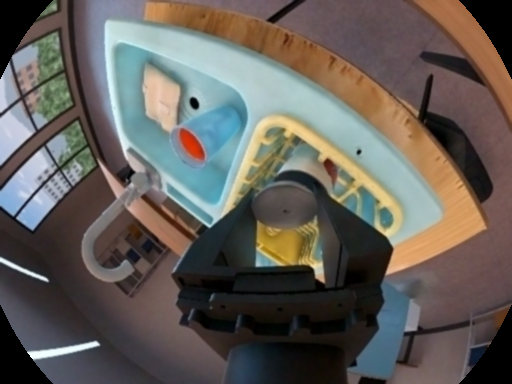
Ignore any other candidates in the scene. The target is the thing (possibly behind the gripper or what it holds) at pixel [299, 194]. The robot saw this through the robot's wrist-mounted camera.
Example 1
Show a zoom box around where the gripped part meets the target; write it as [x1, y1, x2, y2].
[220, 130, 350, 260]
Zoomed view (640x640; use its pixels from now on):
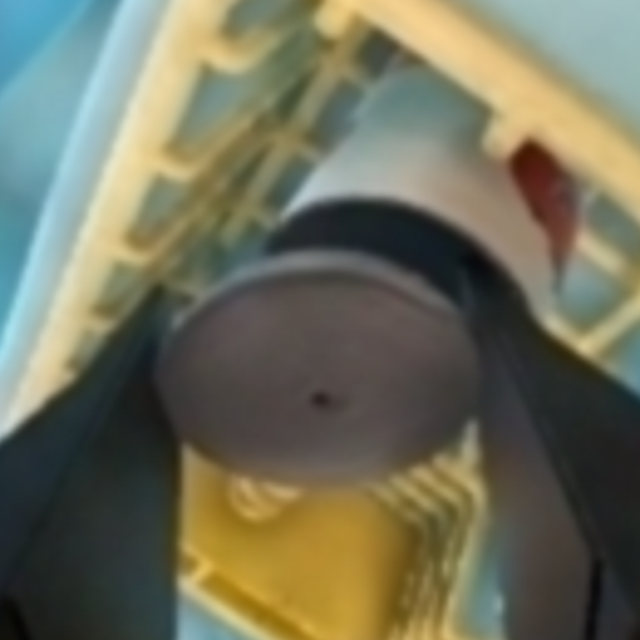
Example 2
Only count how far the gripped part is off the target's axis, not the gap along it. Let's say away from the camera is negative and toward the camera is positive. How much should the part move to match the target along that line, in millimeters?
+3 mm
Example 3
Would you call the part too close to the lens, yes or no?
No
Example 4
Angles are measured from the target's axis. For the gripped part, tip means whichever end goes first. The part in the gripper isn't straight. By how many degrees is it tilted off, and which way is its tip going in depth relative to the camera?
8°, tip away from the camera
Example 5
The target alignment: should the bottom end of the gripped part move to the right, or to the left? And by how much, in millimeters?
7 mm right
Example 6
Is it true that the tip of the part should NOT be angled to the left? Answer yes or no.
yes
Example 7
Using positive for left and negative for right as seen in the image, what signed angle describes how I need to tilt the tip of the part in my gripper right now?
-23°
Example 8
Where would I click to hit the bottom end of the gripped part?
[319, 357]
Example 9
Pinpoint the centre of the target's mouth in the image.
[393, 316]
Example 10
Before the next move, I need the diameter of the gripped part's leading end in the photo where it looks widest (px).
287
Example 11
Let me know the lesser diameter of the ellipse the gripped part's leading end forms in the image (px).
196
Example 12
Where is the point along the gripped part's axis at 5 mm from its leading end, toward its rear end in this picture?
[320, 384]
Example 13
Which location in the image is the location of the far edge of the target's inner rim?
[350, 392]
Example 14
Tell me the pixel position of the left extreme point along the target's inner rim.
[269, 249]
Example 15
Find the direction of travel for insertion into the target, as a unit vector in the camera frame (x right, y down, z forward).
[0.48, -0.64, 0.60]
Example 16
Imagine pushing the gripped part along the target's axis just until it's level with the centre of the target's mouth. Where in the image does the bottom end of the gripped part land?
[349, 305]
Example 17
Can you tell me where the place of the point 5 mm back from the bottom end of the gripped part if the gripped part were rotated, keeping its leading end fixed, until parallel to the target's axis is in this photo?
[305, 382]
